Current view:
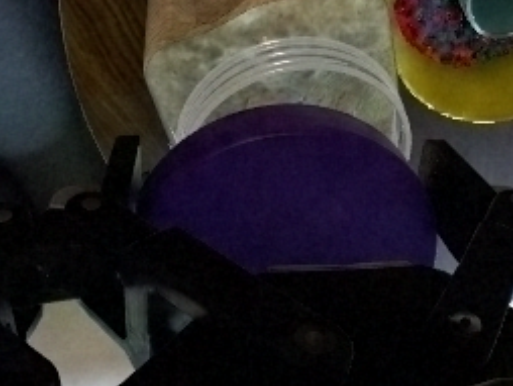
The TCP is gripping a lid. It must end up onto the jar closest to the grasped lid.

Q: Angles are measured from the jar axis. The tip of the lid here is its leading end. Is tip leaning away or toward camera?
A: away
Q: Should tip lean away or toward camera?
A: toward
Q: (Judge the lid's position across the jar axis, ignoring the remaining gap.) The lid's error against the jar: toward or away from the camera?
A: Toward
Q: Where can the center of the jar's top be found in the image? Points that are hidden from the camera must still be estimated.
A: [300, 168]
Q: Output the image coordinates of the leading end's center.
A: [280, 247]
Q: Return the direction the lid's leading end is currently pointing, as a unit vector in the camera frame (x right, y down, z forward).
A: [-0.03, -0.36, 0.93]
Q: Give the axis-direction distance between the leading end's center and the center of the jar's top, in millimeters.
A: 37.5 mm
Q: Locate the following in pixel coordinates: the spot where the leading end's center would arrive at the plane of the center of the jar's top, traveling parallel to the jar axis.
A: [263, 167]
